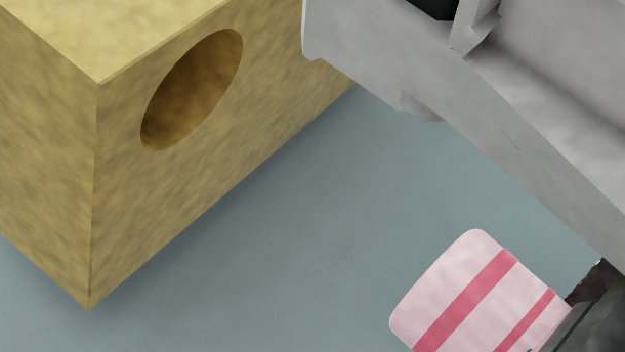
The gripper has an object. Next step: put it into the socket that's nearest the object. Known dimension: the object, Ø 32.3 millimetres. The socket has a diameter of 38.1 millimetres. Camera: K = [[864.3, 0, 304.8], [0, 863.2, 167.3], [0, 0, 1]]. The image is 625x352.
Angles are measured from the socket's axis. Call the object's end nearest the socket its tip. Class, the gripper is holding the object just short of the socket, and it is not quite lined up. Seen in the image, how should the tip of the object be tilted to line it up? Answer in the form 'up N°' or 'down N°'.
down 4.3°
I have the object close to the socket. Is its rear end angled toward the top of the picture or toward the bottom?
Bottom
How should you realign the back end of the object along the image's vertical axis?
Tilt it up
